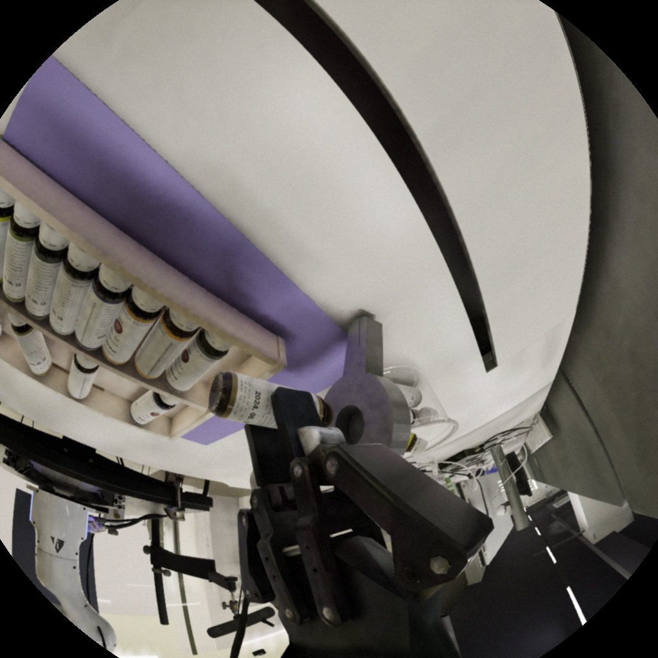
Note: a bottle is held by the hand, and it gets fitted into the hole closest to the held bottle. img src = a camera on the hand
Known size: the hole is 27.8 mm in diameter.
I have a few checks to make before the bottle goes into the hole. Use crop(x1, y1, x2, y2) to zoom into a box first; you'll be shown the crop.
crop(150, 270, 430, 550)
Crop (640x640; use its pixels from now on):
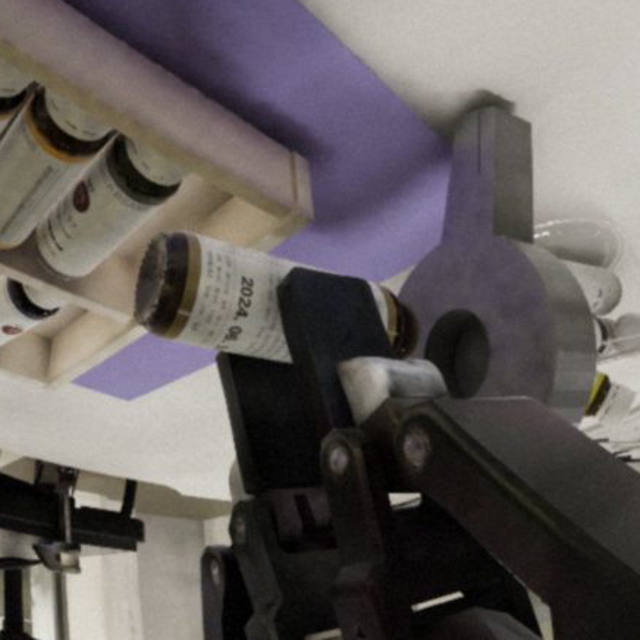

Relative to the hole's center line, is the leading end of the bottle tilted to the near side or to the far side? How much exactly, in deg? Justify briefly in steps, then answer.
Leading end at (397, 333)
50 mm back along its center line: (231, 299)
If it were straight, that would be at (224, 304)
The difference has a component of 5.5 px to the near side
At about 1.51 px/mm, that's 5.5 / 1.51 = 3.6 mm
Its tail end leans asin(3.6 / 50) = 4° that way, so its leading end points to the far side
=> far side, 4 deg

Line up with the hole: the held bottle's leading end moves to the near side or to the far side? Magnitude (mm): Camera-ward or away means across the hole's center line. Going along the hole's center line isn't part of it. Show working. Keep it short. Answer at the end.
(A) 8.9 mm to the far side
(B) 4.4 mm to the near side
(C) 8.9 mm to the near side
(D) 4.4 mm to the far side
Leading end at (397, 333), hole at (454, 356)
Gap along the axis ≈ 17.6 mm
Pushed straight in, it lands at (446, 339)
Its miss has a component of 10.1 px to the far side
Scale that way ≈ 2.3 px/mm
Offset = 10.1 / 2.3 = 4.4 mm
=> B

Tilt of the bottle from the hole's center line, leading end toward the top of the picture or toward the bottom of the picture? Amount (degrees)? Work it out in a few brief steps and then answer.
Leading end at (397, 333)
50 mm back along its center line: (231, 299)
If it were straight, that would be at (224, 304)
The difference has a component of 6.1 px toward the top of the picture
At about 4.31 px/mm, that's 6.1 / 4.31 = 1.4 mm
Its tail end leans asin(1.4 / 50) = 2° that way, so its leading end points toward the bottom of the picture
=> down, 2 deg

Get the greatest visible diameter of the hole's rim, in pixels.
97 px

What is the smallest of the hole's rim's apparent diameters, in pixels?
65 px

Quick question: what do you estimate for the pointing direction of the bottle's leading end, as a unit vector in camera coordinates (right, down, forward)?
[0.74, 0.33, 0.58]

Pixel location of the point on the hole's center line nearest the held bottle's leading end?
(405, 351)
